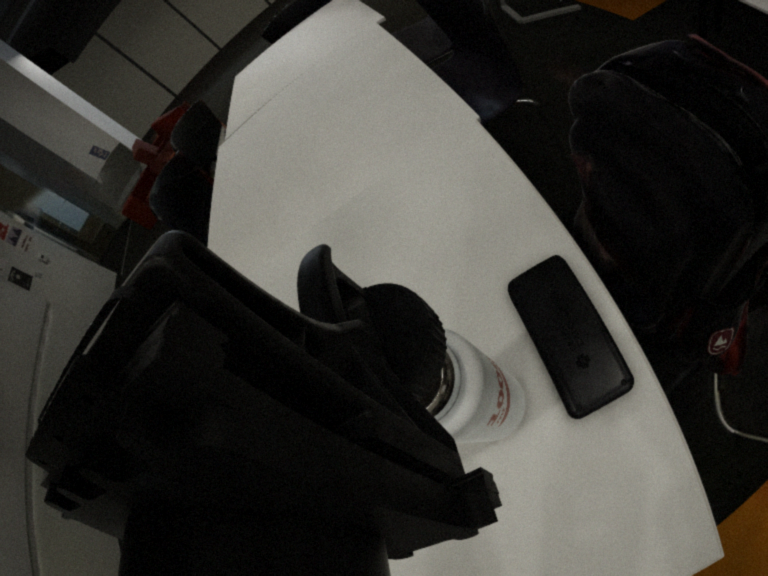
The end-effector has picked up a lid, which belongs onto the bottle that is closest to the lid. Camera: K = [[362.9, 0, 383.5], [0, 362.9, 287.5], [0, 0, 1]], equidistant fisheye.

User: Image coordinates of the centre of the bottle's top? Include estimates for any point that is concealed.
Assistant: (403, 376)

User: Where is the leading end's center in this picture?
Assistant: (391, 353)

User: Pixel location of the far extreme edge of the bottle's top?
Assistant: (369, 362)

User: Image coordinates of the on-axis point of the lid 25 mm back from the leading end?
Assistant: (366, 339)

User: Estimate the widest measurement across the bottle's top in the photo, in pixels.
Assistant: 86 px

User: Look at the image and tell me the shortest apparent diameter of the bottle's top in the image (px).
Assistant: 75 px

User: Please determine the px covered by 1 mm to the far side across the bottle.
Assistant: 1.3

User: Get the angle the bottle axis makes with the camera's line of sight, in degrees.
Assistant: 30°

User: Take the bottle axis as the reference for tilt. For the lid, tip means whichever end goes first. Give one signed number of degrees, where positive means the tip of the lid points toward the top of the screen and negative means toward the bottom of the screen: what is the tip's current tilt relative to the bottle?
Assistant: -4

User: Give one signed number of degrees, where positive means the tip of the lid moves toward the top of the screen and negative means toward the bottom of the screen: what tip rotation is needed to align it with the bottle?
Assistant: 4

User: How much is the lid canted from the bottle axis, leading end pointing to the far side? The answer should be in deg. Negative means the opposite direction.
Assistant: -3

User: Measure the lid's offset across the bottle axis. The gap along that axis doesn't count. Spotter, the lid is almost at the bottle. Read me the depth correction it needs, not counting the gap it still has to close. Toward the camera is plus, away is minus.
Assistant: -9.6 mm

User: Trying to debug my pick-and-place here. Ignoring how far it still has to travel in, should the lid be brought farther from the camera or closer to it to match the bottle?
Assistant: Farther

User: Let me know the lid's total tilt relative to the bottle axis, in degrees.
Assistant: 5°
